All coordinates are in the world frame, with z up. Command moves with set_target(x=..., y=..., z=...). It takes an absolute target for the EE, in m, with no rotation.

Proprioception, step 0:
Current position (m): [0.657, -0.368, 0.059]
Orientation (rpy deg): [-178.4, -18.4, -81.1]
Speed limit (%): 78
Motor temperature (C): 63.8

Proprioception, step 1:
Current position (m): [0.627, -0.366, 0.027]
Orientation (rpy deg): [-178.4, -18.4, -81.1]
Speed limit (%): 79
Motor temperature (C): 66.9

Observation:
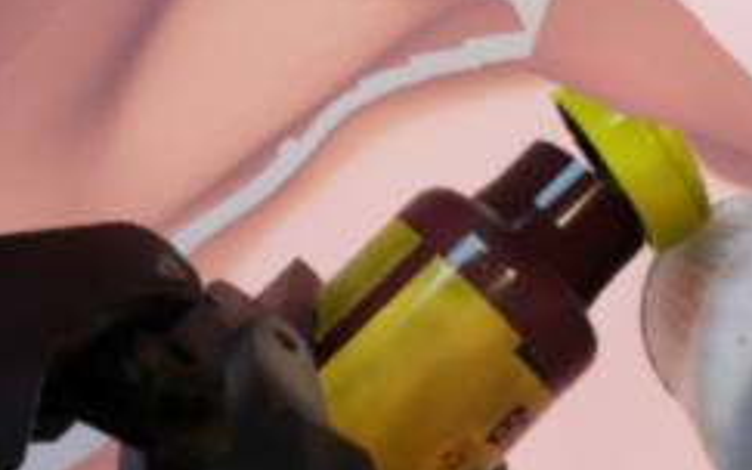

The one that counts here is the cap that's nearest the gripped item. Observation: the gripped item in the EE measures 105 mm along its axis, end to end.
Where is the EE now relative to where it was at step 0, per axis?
[-0.030, 0.002, -0.032]
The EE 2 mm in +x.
set_target(x=0.629, y=-0.366, z=0.027)
